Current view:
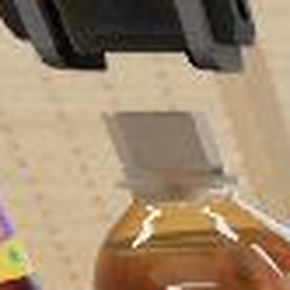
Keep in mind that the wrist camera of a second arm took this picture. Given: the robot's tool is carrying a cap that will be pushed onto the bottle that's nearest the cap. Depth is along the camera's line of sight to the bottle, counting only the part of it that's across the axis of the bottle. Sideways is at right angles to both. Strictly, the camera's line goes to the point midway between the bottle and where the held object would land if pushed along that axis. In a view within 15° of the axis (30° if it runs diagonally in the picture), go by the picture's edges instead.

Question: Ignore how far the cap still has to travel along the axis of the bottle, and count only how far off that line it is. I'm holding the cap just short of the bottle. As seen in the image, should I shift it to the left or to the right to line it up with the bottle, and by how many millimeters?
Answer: To the left, 2.6 mm
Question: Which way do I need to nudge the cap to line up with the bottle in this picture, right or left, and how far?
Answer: Left, 2.6 mm
